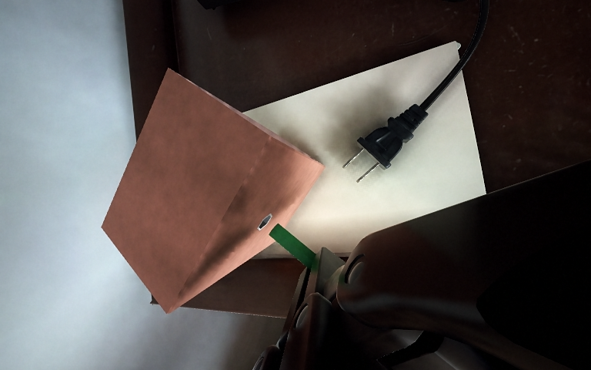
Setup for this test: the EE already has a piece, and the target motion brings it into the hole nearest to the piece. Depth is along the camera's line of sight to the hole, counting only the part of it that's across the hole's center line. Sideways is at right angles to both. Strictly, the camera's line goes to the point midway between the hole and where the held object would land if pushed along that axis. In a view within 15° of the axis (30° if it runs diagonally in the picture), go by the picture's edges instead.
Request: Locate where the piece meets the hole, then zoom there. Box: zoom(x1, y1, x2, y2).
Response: zoom(220, 180, 320, 280)
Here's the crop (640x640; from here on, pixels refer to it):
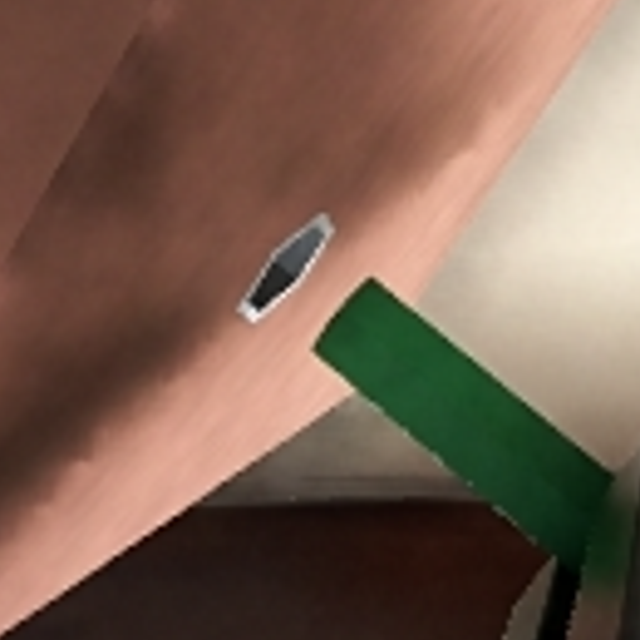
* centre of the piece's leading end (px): (340, 313)
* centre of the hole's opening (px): (287, 267)
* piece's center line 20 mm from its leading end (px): (553, 492)
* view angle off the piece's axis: 83°
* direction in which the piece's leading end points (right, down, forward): [-0.78, -0.59, 0.18]
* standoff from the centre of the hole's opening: 6.0 mm
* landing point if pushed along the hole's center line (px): (282, 263)
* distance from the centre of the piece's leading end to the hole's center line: 2.1 mm
